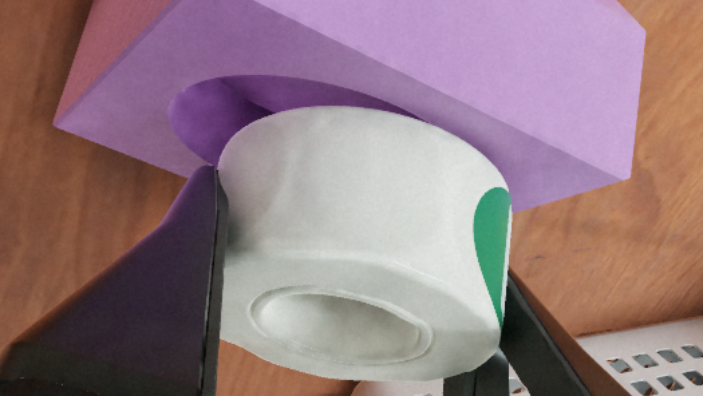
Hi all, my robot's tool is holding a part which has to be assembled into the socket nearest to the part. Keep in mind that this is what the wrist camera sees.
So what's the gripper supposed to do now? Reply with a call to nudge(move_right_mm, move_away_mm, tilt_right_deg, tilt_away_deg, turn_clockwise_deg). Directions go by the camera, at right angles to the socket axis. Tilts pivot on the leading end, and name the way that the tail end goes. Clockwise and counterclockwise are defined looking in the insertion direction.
nudge(-10.0, -2.6, -1, 9, 0)
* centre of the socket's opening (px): (316, 150)
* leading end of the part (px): (363, 189)
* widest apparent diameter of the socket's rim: 305 px
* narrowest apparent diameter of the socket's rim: 119 px
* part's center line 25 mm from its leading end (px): (342, 313)
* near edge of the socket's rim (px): (326, 82)
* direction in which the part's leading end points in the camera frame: [0.16, -0.86, 0.49]
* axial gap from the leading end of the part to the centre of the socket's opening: 4 mm
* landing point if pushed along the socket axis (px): (368, 167)
